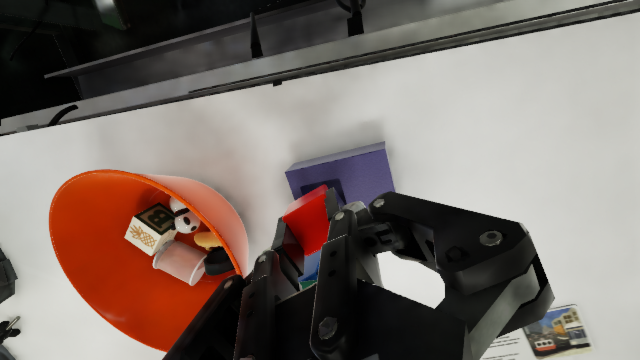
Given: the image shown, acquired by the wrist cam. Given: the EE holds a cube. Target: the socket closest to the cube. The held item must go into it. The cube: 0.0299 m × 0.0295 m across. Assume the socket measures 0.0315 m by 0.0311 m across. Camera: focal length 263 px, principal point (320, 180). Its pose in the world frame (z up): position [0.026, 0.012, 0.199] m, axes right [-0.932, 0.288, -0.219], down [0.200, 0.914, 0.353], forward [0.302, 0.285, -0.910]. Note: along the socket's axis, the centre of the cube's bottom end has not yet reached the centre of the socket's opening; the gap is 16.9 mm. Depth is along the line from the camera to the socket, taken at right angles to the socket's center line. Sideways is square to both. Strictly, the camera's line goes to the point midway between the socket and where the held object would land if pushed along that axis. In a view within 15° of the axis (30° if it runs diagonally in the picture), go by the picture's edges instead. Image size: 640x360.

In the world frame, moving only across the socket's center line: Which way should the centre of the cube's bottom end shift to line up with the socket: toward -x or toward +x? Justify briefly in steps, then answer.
Move to the right ≈ 1.5 mm, along [-0.76, 0.64, 0.00]
Move away from the viewer ≈ -1.0 mm, along [0.64, 0.76, 0.00]
x: 1.5 × -0.76 + -1.0 × 0.64 = -1.8 mm
So: -x
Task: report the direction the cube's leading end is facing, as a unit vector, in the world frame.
[0.22, 0.12, -0.97]
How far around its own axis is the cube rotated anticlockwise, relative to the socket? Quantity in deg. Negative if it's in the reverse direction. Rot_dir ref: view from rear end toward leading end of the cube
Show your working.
Across its leading end, its midline runs from (299, 221) to (335, 201)
Matched to the socket, that would run from (297, 216) to (338, 206)
So it's rolled about 15° anticlockwise
So: 15
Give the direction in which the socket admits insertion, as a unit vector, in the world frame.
[0.00, 0.00, -1.00]
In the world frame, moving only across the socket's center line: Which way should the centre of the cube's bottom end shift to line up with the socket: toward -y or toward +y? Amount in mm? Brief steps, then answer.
Move to the right ≈ 1.5 mm, along [-0.76, 0.64, 0.00]
Move away from the viewer ≈ -1.0 mm, along [0.64, 0.76, 0.00]
y: 1.5 × 0.64 + -1.0 × 0.76 = 0.2 mm
So: +y, 0.2 mm
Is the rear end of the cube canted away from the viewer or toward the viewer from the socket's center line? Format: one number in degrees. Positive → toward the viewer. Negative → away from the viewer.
13
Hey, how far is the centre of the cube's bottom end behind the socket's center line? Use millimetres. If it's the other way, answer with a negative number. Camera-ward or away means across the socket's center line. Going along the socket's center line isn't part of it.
1.0
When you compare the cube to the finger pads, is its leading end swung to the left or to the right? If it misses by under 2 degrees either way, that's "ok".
ok
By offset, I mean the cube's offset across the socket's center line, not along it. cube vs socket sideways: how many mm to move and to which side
1.5 mm, right
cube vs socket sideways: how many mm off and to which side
1.5 mm, left
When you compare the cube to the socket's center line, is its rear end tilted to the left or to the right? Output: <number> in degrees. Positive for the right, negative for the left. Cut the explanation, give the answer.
5
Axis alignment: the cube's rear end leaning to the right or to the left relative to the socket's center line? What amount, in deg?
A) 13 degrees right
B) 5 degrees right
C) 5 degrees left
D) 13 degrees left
B
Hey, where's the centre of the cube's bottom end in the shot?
(317, 211)
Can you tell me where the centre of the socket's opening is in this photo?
(324, 201)
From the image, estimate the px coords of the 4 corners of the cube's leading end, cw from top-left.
(288, 204), (325, 183), (346, 218), (310, 238)
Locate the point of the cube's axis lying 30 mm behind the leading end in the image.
(314, 227)
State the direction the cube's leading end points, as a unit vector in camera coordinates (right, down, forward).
[0.04, -0.19, 0.98]
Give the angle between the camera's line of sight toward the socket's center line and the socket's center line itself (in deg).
28 degrees
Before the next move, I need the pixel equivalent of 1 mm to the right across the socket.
1.3
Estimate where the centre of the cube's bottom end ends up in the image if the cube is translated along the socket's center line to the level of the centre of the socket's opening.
(322, 201)
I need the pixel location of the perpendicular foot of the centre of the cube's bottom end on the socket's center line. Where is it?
(319, 211)
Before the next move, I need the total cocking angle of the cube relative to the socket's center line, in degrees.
14 degrees
